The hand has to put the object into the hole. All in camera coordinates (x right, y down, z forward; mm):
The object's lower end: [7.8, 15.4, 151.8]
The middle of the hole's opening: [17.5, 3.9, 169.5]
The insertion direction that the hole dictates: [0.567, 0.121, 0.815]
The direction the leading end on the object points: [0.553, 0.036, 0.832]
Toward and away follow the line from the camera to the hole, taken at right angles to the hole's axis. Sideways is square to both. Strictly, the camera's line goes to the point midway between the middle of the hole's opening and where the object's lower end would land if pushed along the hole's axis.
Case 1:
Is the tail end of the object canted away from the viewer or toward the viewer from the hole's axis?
toward
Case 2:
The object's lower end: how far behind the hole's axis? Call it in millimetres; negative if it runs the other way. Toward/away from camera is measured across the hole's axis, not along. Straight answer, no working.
-3.4
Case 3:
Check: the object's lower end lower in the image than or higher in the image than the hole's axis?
lower
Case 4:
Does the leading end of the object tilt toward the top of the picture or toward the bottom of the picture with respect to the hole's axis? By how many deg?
up, 5 deg
